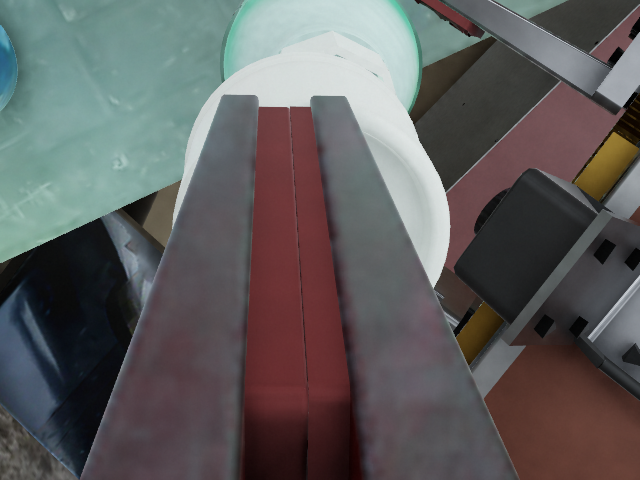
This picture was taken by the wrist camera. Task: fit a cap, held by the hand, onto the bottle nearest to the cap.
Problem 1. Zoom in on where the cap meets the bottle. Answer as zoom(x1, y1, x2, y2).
zoom(100, 0, 480, 380)
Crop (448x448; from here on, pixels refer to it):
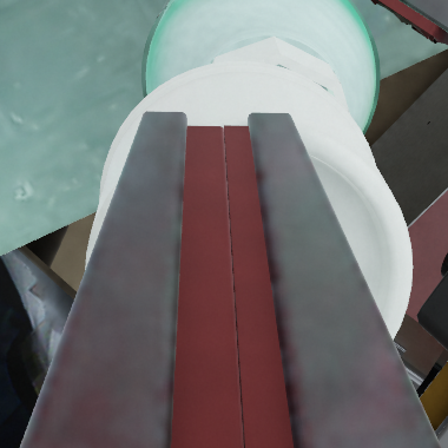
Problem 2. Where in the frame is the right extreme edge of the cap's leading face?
(373, 194)
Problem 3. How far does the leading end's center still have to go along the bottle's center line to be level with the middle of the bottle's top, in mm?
Can't tell exactly from nearly end-on: roughly 26 to 41 mm. A side view would settle it.
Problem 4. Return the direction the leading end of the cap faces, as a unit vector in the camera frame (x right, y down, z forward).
[-0.06, -0.38, 0.92]
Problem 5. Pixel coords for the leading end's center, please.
(239, 196)
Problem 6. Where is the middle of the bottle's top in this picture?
(273, 141)
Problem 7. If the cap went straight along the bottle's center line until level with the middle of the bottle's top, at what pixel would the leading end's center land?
(235, 129)
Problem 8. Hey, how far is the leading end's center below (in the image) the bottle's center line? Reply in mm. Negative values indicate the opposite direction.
-1.9
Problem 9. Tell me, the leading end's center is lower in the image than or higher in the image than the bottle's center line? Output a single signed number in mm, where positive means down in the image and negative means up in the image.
-1.9
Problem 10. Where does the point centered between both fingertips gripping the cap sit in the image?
(215, 241)
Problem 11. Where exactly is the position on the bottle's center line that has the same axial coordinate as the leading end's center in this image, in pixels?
(287, 211)
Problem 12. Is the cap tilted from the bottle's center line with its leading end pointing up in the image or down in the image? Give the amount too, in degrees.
Down, 1 deg
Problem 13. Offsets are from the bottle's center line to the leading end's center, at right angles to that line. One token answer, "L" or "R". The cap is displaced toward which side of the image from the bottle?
L
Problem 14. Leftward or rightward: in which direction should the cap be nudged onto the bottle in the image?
Rightward
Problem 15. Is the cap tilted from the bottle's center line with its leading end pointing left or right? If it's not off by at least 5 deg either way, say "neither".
neither
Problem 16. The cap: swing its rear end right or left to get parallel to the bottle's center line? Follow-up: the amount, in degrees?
Left, 1 deg
